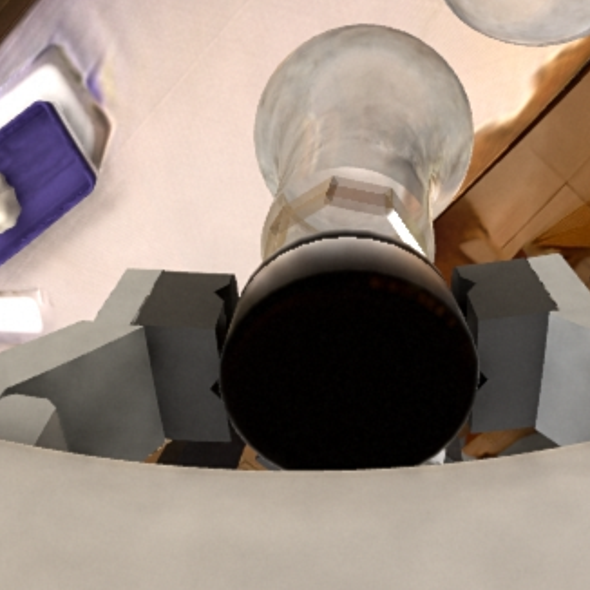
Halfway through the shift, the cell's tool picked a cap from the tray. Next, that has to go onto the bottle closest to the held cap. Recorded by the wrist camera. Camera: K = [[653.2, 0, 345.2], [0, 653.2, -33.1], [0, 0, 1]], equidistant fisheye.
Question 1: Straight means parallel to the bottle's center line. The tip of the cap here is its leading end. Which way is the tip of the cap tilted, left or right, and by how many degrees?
Left, 5 degrees
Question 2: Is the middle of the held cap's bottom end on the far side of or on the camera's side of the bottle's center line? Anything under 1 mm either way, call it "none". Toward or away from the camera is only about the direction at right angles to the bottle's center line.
far side
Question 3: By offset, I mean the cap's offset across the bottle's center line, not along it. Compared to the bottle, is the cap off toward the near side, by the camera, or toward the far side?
Toward the far side, 6.0 mm.
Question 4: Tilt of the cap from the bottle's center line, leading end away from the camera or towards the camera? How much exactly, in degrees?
0 deg
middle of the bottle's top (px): (342, 277)
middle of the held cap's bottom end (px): (346, 328)
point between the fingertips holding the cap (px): (345, 310)
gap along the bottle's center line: 4.5 mm
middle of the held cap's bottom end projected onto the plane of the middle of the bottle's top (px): (348, 316)
